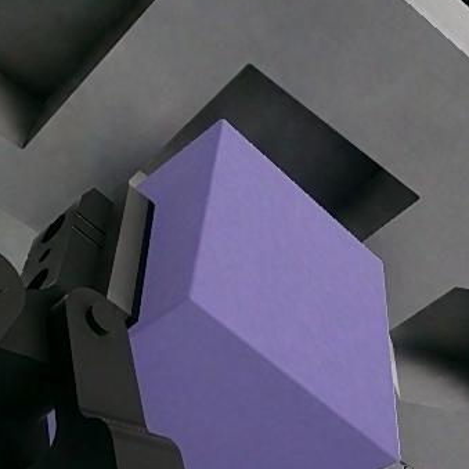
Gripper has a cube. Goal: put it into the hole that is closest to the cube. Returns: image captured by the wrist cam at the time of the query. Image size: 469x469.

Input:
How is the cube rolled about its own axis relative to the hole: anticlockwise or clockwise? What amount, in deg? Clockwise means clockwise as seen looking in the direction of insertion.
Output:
Clockwise, 5°

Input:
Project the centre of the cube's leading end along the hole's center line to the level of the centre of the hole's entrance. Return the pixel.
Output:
(225, 223)

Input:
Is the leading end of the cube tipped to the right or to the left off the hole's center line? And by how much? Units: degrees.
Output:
Right, 2°

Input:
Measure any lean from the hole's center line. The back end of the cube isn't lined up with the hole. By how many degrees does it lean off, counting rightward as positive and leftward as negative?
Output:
-2°

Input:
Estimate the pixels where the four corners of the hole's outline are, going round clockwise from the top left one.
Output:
(104, 204), (249, 62), (421, 197), (268, 313)

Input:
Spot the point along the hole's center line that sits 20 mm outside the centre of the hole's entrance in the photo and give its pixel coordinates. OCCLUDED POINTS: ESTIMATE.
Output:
(256, 261)

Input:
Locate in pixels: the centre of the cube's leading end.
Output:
(222, 250)

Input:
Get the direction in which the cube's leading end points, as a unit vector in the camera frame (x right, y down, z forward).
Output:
[0.11, -0.56, 0.82]

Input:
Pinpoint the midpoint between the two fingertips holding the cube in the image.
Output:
(206, 309)

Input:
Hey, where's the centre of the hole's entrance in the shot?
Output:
(259, 201)

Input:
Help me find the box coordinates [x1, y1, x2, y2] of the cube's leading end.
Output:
[67, 116, 383, 358]

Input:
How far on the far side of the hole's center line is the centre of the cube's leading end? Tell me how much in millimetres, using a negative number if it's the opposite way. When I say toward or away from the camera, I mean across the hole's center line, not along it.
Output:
7

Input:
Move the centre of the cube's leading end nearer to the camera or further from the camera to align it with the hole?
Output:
Nearer

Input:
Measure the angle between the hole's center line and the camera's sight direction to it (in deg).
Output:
39°

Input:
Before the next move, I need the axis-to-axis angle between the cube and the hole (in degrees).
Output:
2°
